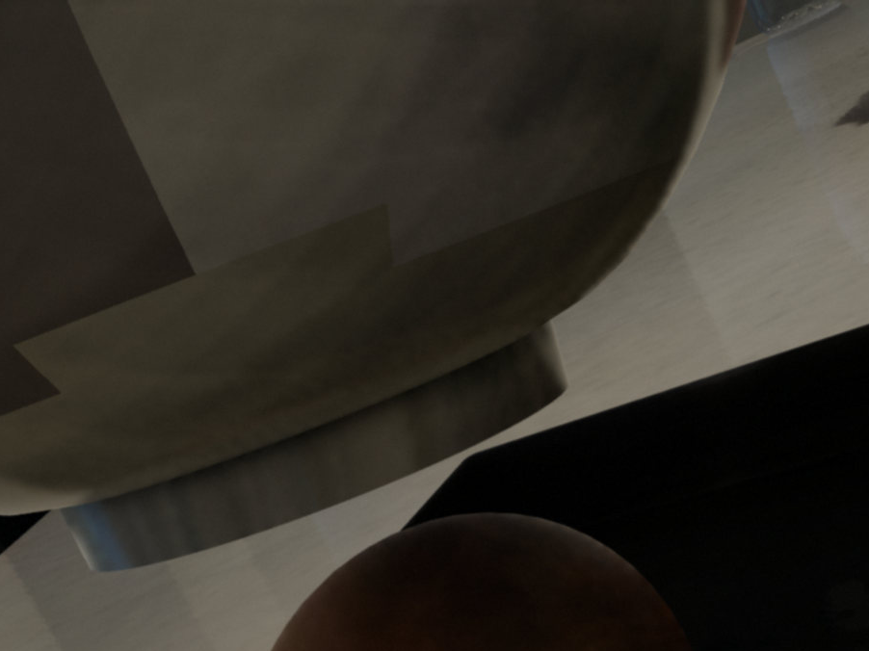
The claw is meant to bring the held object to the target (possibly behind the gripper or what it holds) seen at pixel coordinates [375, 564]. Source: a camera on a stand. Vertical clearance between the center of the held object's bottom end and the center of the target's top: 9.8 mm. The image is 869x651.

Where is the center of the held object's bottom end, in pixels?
[329, 469]
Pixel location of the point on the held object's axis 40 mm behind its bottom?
[161, 36]
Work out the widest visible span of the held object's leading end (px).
514 px
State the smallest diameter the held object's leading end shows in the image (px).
61 px
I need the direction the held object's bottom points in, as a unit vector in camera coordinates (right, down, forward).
[0.35, 0.93, 0.13]
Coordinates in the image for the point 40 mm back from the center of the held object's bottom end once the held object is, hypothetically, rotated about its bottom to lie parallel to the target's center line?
[109, 52]
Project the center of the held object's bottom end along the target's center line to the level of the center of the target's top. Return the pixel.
[379, 564]
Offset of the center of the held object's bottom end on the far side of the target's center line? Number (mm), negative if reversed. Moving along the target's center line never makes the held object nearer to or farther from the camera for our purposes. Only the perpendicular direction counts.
-0.6
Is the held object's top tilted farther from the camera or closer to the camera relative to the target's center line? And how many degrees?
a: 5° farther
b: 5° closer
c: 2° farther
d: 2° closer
a
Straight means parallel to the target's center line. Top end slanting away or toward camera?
away
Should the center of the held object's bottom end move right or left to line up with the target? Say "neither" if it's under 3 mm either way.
neither
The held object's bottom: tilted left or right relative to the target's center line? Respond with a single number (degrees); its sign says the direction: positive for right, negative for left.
-7
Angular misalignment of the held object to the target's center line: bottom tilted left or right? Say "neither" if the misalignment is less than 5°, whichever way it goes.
left
